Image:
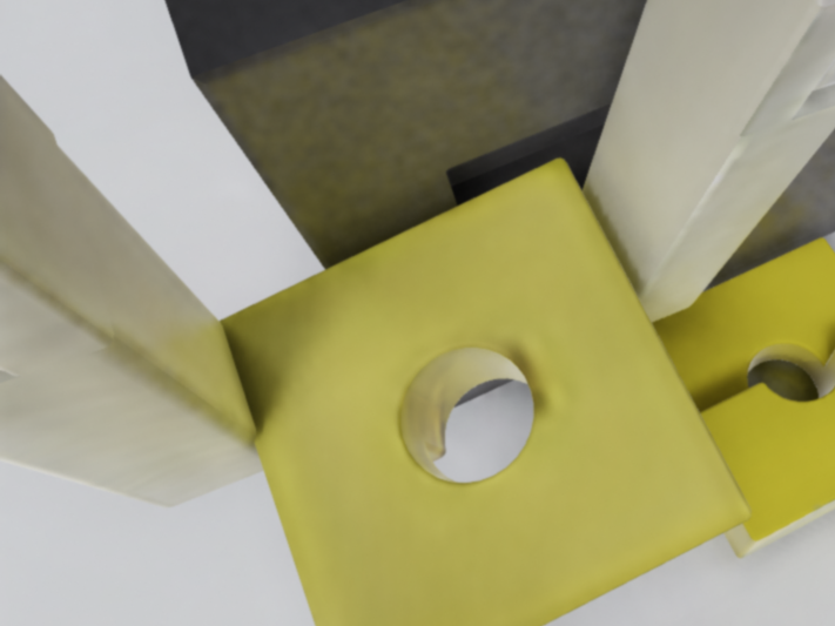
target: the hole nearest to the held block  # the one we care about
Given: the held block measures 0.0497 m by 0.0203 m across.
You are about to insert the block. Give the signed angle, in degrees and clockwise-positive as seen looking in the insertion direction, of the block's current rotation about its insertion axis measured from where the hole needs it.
-7.7°

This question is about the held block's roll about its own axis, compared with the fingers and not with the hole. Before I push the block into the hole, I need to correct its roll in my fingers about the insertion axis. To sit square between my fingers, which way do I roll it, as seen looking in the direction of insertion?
Clockwise

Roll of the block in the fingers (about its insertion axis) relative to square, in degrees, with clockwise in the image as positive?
-15.3°

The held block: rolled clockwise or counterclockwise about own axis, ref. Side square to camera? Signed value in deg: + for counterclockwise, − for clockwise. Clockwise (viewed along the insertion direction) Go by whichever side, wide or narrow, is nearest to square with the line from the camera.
+8.8

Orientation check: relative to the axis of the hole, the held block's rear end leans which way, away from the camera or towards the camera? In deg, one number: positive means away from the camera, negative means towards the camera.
+6.7

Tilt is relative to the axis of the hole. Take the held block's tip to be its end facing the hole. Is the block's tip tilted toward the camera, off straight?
Yes.

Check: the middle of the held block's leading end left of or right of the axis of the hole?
left

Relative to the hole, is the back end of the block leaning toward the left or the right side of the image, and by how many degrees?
Toward the left side, 1.6 degrees

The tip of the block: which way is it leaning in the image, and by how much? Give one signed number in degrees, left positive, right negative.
-1.6°

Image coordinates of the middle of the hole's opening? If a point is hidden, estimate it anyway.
(619, 149)

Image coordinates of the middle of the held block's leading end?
(414, 263)

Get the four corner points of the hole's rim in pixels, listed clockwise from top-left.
(445, 170), (778, 36), (755, 132), (473, 252)

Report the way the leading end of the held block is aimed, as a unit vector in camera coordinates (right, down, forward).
[-0.44, -0.85, 0.30]

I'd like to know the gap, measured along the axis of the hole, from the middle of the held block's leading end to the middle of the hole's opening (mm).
2.8 mm

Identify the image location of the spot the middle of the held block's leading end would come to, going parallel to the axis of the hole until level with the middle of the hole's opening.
(408, 248)
